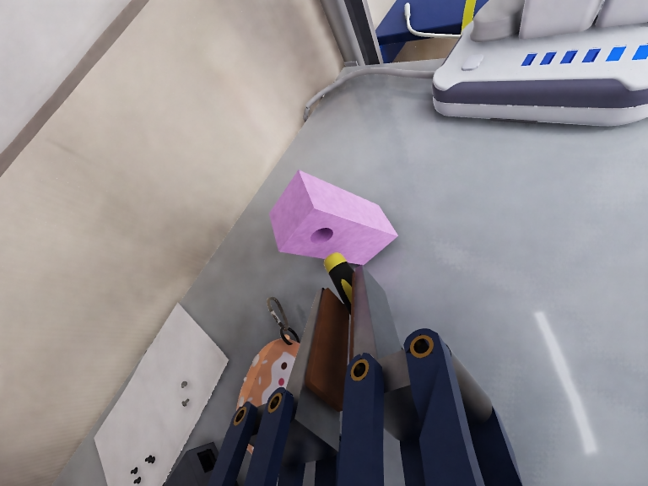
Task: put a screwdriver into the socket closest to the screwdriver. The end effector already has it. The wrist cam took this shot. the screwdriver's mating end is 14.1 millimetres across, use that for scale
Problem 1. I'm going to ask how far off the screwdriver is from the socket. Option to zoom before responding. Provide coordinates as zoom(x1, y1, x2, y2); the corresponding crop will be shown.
zoom(280, 210, 380, 310)
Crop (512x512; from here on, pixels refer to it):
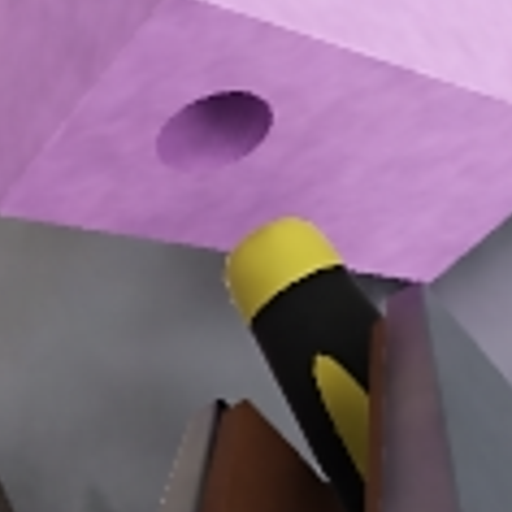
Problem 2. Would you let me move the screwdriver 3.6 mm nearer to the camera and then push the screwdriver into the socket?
Not yet. Tilt the screwdriver's rear end 10° to the left and 10° nearer to the camera, pivoting on its leading end. Then make that move, and push it straight in.
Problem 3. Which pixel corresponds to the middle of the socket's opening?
(214, 133)
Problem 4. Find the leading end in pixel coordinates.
(258, 236)
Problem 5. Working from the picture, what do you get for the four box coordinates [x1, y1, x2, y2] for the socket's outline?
[155, 91, 273, 172]
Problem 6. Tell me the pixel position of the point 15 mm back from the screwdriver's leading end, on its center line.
(324, 339)
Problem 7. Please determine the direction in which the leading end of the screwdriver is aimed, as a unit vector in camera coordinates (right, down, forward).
[-0.49, -0.77, 0.40]
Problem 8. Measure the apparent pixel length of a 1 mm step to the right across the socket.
8.0
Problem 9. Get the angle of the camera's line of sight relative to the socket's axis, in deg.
54
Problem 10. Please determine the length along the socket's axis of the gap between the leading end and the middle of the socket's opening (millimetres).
14.2
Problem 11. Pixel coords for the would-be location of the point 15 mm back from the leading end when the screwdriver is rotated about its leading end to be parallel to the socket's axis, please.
(301, 342)
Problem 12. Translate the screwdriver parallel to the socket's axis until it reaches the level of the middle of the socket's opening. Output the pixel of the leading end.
(222, 148)
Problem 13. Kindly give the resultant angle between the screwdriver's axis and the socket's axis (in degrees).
14
